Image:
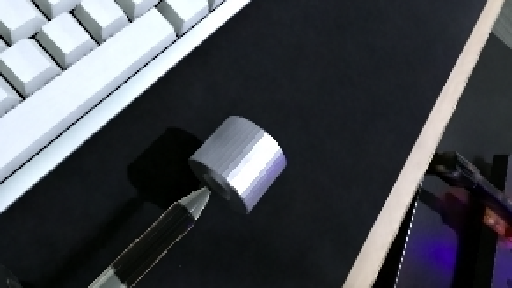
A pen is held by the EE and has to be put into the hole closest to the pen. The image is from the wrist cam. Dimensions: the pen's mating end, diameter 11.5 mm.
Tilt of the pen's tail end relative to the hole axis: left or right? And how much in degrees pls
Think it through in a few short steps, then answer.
Leading end at (210, 187)
30 mm back along its center line: (155, 241)
If it were straight, that would be at (159, 245)
The difference has a component of 5.3 px left
At about 2.63 px/mm, that's 5.3 / 2.63 = 2.0 mm
Its tail end leans asin(2.0 / 30) = 4° that way, so its leading end points right
So: 4° left
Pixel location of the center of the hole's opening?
(216, 186)
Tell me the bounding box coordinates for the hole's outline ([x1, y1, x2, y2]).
[203, 173, 230, 199]
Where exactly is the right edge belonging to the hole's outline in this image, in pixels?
(230, 199)
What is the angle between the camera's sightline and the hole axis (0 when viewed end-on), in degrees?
77
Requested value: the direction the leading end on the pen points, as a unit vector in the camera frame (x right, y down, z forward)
[0.71, -0.61, 0.35]
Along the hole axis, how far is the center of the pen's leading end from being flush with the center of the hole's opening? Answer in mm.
2.1 mm
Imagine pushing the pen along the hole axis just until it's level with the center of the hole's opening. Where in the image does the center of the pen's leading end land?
(213, 183)
